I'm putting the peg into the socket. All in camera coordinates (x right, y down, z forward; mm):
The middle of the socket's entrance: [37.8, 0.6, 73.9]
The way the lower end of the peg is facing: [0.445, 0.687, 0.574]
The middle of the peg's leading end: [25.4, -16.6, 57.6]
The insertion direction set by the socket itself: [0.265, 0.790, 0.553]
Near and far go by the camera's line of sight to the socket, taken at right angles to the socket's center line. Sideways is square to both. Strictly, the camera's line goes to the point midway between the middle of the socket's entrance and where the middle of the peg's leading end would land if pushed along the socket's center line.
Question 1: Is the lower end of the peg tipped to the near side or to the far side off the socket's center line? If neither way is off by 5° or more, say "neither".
far side
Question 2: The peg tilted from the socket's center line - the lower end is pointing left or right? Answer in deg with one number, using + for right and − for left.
9
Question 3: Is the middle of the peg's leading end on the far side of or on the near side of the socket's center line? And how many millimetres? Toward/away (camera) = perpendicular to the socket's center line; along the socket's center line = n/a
near side, 5 mm
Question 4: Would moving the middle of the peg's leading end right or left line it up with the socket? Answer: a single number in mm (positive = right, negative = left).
4
